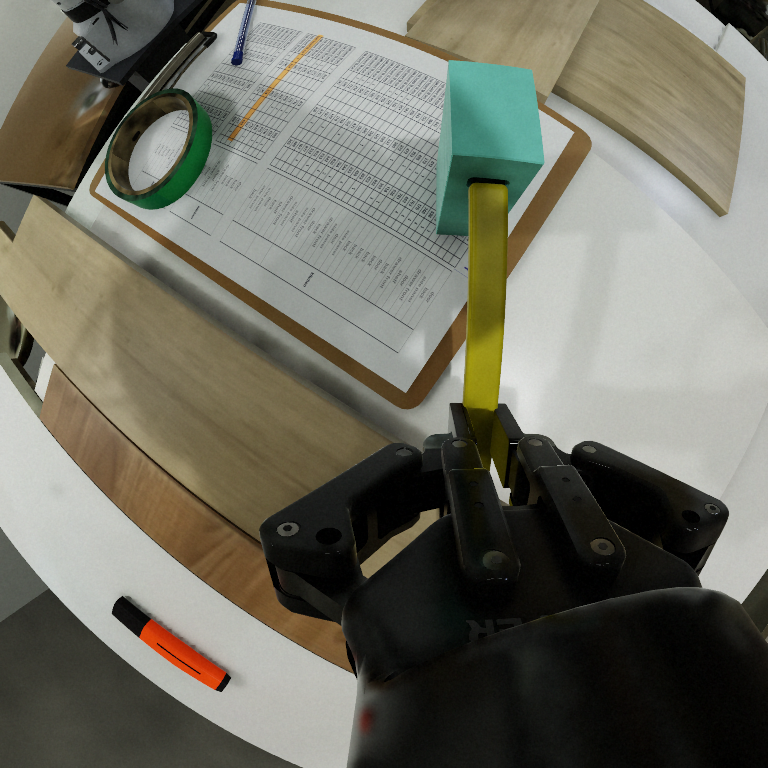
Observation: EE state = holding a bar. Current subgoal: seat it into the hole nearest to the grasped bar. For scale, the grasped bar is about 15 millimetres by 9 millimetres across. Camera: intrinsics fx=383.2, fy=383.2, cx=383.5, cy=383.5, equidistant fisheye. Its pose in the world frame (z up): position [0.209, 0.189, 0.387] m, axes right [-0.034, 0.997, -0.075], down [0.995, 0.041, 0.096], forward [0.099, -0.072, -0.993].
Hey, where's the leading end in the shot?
[487, 184]
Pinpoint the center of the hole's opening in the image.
[487, 184]
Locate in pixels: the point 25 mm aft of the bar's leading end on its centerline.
[487, 246]
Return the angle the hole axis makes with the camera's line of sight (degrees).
65
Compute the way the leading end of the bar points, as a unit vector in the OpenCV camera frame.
[-0.01, -0.94, -0.34]
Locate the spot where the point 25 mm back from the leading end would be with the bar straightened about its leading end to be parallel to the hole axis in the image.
[489, 243]
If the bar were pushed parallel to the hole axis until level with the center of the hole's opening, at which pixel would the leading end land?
[487, 181]
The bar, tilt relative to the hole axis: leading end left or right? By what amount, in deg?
1° right
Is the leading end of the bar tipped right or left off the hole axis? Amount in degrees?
1° right
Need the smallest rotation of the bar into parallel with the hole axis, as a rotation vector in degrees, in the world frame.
[0, -14, -2]
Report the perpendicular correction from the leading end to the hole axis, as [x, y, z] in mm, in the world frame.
[0.0, 0.4, -2.1]
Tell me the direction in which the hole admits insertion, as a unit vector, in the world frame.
[-1.00, 0.00, 0.00]
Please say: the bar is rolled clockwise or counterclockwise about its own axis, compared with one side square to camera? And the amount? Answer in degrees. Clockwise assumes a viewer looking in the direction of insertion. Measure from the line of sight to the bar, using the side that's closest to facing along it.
10° clockwise
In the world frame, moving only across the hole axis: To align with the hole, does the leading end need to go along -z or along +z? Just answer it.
-z
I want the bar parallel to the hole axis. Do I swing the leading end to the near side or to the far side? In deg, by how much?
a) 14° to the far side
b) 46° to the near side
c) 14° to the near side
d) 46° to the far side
a
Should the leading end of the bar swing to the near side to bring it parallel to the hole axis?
no
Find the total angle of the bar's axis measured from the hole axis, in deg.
14
